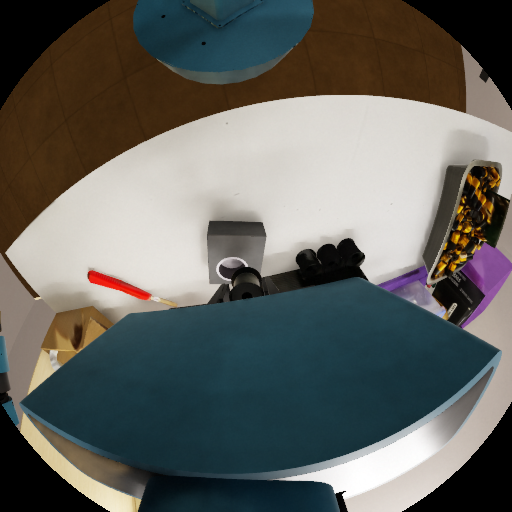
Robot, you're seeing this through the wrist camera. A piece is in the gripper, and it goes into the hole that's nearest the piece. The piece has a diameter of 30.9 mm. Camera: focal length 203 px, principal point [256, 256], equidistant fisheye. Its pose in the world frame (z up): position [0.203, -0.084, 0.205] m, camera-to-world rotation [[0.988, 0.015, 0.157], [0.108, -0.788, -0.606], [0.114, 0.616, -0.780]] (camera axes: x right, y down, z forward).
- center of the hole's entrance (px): [232, 269]
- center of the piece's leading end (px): [246, 281]
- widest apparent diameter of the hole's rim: 27 px
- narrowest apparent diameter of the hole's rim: 20 px
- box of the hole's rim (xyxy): [218, 259, 246, 279]
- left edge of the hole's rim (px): [218, 270]
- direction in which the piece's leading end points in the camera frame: [-0.05, -0.33, 0.94]
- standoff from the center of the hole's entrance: 32 mm
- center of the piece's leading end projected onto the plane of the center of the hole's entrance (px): [244, 261]
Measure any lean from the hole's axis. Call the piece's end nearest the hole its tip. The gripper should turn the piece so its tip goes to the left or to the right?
So the tip goes to the left.
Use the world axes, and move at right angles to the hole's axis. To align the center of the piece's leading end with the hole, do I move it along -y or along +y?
-y
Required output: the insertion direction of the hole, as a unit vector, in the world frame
[0.00, 0.00, -1.00]
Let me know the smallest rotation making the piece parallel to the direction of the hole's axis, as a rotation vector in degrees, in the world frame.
[19, 5, 0]
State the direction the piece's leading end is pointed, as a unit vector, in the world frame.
[0.09, -0.32, -0.94]
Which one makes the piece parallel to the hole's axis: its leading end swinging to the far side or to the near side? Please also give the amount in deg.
19° to the near side
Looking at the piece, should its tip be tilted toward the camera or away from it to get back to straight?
toward
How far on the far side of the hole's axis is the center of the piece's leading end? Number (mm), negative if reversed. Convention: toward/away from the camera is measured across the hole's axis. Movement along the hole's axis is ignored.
-12
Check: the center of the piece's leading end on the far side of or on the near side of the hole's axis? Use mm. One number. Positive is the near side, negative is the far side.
12
